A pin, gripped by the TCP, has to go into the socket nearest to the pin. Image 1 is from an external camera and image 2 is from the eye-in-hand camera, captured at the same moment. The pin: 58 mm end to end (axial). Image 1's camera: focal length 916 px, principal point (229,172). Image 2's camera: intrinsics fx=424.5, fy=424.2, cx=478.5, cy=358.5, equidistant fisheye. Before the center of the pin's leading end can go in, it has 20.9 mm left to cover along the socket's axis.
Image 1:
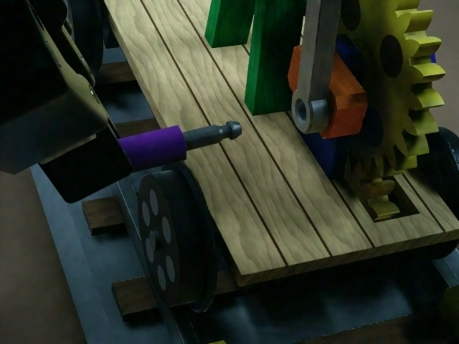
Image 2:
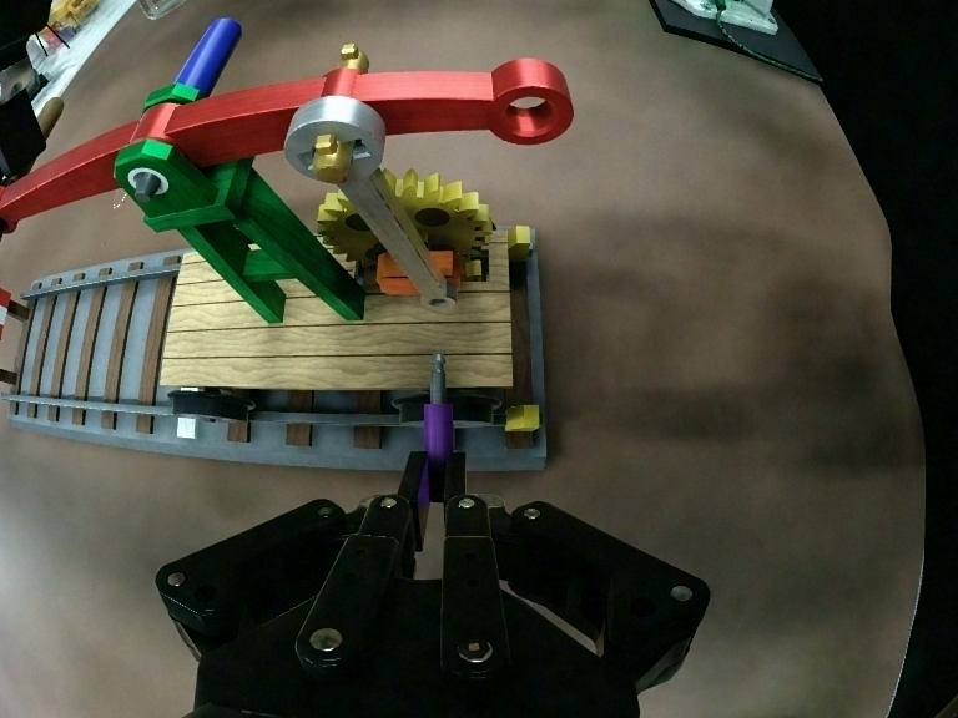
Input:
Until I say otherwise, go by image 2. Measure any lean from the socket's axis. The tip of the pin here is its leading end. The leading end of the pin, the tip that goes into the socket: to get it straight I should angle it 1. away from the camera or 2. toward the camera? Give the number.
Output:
1

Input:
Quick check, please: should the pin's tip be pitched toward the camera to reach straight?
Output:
No

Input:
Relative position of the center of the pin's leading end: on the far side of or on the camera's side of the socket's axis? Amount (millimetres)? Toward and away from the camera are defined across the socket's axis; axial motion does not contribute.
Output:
far side, 3.1 mm

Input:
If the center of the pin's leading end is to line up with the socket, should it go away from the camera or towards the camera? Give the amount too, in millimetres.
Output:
towards, 3.1 mm

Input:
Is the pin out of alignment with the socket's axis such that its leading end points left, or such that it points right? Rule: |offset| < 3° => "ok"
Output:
ok
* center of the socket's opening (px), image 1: (300,111)
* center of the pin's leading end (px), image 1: (239,128)
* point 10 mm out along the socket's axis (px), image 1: (272,115)
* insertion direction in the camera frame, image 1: [0.93, -0.17, 0.34]
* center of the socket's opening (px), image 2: (438,302)
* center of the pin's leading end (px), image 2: (438,354)
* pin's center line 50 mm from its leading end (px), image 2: (439,480)
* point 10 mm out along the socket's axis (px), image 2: (438,326)
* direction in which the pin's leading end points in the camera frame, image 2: [-0.01, -0.99, 0.13]
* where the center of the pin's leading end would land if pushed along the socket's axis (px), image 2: (438,305)
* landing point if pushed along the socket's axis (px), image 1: (299,118)
